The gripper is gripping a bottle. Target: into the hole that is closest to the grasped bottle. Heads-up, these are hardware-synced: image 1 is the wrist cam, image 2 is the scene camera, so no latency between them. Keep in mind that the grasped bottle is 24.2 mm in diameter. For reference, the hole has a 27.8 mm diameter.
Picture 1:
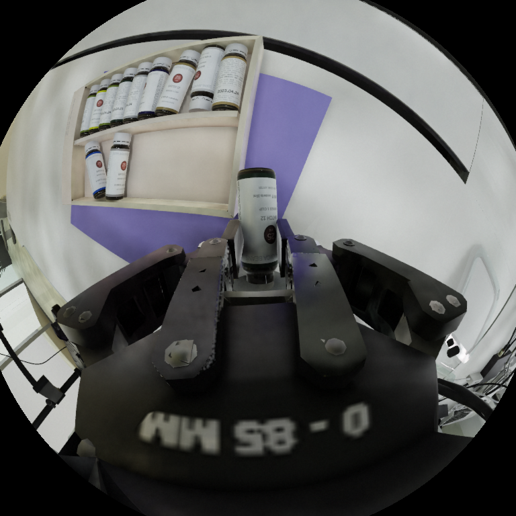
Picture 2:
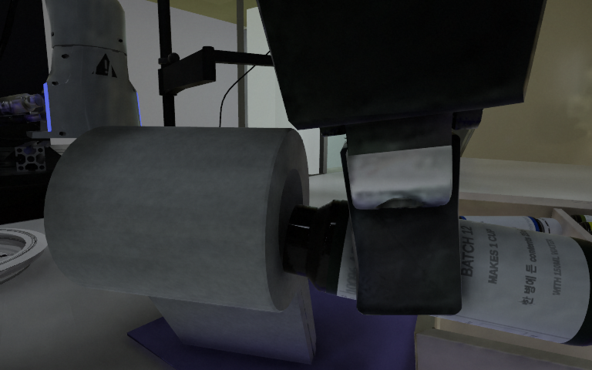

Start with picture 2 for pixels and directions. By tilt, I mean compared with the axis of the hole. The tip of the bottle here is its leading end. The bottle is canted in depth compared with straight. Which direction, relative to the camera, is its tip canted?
Toward the camera
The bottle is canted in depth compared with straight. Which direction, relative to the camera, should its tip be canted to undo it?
Away from the camera
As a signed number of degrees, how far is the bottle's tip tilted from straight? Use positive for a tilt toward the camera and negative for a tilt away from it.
+3°
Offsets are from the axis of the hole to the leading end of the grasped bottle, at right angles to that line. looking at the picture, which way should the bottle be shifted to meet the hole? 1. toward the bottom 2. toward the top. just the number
2
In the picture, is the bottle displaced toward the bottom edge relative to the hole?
Yes
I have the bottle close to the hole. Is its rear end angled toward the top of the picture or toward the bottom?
Bottom
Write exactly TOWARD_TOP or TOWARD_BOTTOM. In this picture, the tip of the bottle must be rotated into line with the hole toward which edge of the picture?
TOWARD_BOTTOM
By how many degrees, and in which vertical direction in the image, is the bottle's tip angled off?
6° up
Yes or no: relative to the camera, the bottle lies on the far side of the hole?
No
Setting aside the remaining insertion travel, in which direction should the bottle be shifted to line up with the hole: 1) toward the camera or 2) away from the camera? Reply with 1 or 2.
2
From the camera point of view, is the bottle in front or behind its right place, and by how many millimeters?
In front, 3.3 mm
